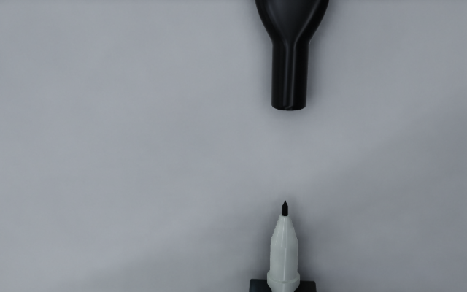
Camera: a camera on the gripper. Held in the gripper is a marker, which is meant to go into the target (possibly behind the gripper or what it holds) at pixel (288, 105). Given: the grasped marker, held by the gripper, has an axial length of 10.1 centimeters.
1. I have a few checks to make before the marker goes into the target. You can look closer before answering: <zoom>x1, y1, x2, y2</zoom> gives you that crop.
<zoom>170, 30, 420, 280</zoom>
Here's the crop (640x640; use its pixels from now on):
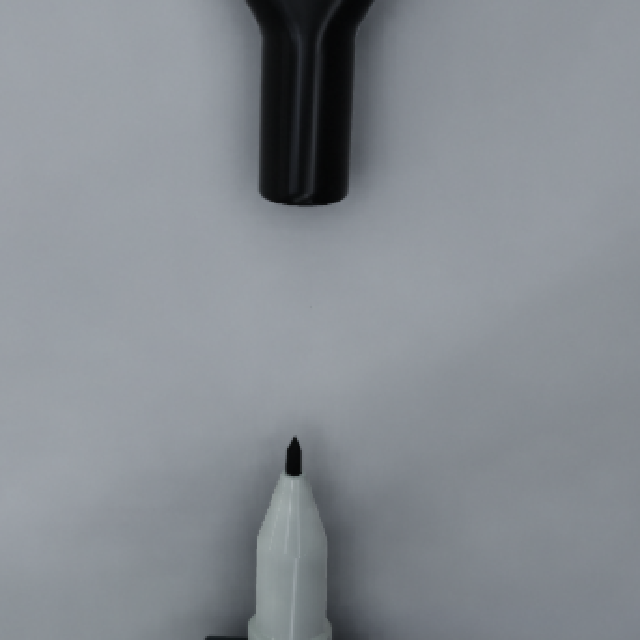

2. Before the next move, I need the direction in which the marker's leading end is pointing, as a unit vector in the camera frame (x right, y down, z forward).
[-0.01, -0.97, -0.24]

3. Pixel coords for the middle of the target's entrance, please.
(303, 193)

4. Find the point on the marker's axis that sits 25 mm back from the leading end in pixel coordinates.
(290, 620)

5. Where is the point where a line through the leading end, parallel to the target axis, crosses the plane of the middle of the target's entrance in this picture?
(302, 193)

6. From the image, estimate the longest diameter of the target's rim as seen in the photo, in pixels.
78 px

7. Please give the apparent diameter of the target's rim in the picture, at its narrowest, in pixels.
22 px

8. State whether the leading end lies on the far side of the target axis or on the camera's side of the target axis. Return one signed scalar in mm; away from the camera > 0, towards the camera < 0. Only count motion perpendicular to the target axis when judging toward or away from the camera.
0.1

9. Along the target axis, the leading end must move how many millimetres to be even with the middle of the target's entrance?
30.4 mm

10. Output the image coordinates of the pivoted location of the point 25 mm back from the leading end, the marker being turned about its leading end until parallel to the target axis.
(289, 606)

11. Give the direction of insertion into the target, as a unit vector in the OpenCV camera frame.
[-0.01, -0.93, -0.37]

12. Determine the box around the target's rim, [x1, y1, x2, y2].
[264, 183, 342, 205]

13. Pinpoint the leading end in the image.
(294, 434)

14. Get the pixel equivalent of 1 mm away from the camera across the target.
2.6

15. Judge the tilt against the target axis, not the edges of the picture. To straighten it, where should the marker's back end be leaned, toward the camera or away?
It should be leaned away from the camera.

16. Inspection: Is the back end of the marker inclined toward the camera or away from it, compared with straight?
The back end is inclined 7° toward the camera.
